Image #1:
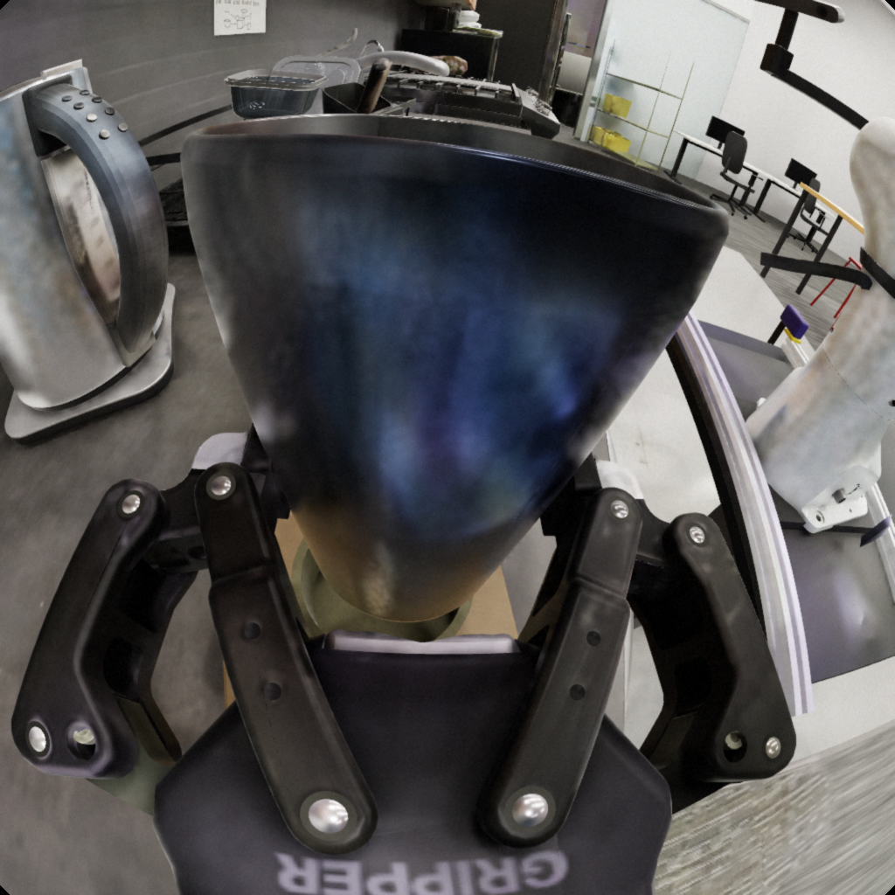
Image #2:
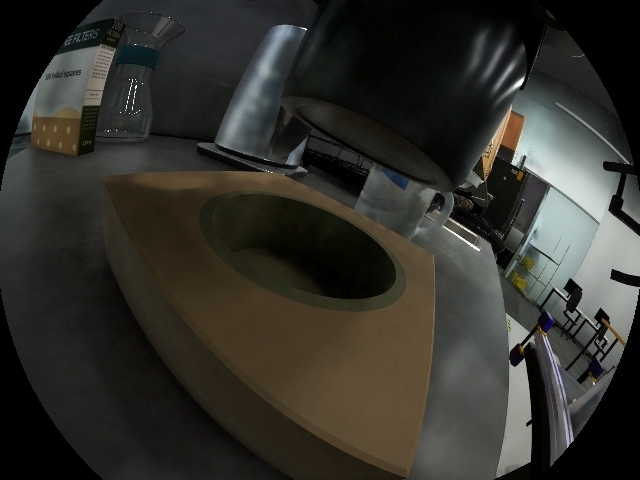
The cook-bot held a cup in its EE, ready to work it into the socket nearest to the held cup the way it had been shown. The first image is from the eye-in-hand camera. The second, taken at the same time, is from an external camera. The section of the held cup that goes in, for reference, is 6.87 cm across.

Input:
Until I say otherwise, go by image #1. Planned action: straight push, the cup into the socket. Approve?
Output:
No. Swing the cup's upper end 7.6° to the near side, pivoting on its leading end. Move the cup 7.9 mm left and 1.2 mm to the far side. Then guide it straight in.
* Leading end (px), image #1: [403, 545]
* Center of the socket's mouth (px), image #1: [382, 576]
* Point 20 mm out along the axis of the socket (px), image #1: [381, 558]
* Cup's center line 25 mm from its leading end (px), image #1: [408, 501]
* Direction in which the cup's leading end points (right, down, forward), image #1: [-0.14, 0.70, 0.70]
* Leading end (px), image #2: [366, 145]
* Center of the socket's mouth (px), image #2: [310, 231]
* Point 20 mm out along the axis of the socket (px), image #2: [330, 181]
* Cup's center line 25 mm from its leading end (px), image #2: [399, 83]
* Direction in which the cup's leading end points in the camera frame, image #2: [-0.45, 0.84, 0.29]
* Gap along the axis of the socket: 35.5 mm
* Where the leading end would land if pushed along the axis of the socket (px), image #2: [324, 243]
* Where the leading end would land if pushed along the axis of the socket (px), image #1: [401, 579]
